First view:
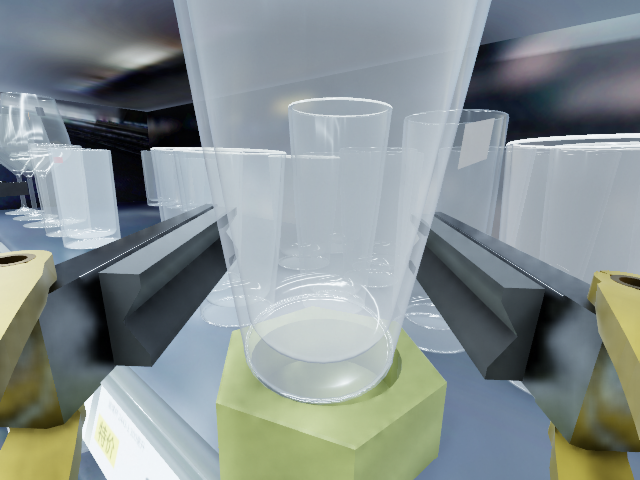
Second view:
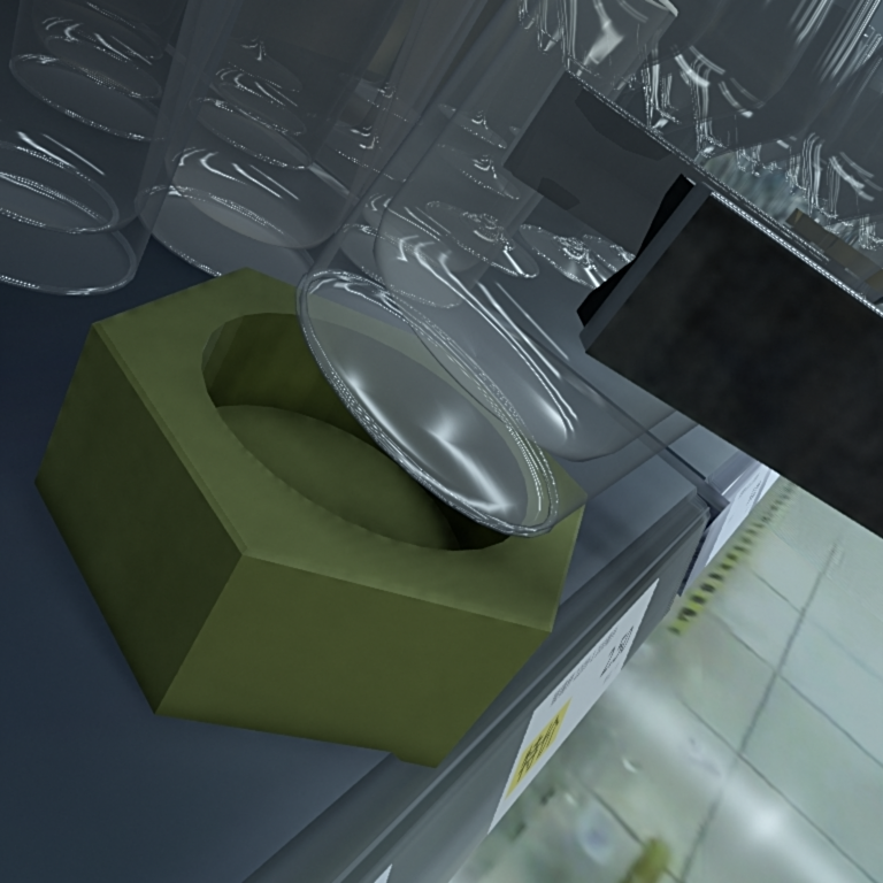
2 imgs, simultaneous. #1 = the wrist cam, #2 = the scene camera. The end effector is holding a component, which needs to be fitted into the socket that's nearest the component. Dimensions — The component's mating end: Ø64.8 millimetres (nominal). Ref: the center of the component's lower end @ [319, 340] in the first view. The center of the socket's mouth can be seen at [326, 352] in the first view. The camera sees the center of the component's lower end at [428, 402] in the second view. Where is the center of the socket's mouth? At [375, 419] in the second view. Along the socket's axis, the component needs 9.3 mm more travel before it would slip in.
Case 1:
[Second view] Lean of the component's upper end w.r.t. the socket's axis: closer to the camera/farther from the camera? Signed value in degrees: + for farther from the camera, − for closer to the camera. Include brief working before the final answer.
If it were straight, the component would be seen about 65° from end-on
It's seen about 70° from end-on
Its upper end leans 70 - 65 = 5° farther from the camera, so its leading end points closer to the camera
Final answer: 5
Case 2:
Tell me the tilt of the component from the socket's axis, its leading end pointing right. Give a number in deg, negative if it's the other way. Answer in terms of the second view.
-13
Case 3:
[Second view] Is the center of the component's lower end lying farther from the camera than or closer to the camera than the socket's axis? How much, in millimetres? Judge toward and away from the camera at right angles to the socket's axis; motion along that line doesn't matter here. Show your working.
The second view: leading end at [428, 402], socket at [375, 419]
The first view: leading end at [319, 340], socket at [326, 352]
Let g be the gap along the axis, d the offset away from the second view's camera, and s the offset to the right in the second view
s ≈ 6.7 mm
In the second view it looks 7.4 mm out along the axis: 0.88 g + 0.47 d - 0.01 s = 7.4
In the first view it looks -3.2 mm across the axis (right is positive): 0.97 d - 0.24 s = -3.2
Solving: g = 9.4 mm, d = -1.6 mm
Final answer: 1.6 mm closer
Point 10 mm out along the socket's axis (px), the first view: [326, 332]
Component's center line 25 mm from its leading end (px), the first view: [320, 292]
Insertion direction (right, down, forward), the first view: [-0.02, 0.97, 0.22]
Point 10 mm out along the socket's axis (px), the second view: [400, 376]
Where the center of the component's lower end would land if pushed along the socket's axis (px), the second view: [404, 441]
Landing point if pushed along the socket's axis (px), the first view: [318, 360]
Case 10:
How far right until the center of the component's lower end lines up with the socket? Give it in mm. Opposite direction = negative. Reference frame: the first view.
3.2
